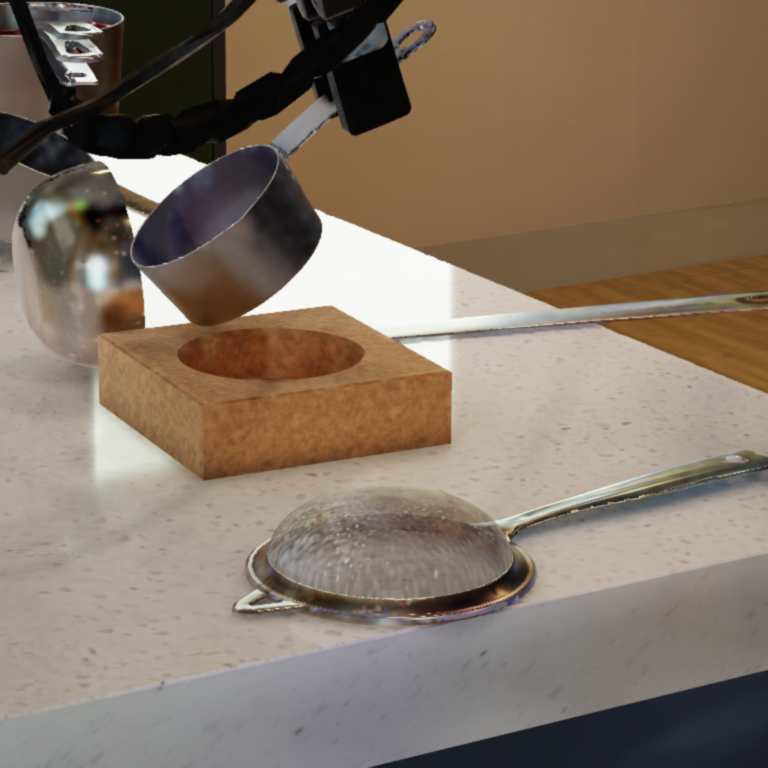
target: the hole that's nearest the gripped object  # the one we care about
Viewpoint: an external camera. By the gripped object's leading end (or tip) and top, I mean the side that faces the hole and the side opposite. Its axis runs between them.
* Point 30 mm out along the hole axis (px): x=271, y=257
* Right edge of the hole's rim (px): x=365, y=352
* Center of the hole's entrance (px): x=271, y=353
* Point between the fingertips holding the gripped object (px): x=366, y=113
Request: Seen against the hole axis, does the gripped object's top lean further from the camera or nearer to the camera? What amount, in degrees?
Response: 12° nearer
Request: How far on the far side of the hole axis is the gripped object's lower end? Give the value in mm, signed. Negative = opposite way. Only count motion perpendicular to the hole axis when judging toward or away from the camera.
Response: +16.5
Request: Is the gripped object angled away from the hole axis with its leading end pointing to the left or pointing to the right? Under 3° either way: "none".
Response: Right
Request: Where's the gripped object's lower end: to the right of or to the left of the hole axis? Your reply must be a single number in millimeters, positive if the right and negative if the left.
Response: -4.6
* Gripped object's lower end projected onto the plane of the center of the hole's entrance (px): x=256, y=338
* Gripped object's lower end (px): x=255, y=271
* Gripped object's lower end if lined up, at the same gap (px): x=271, y=285
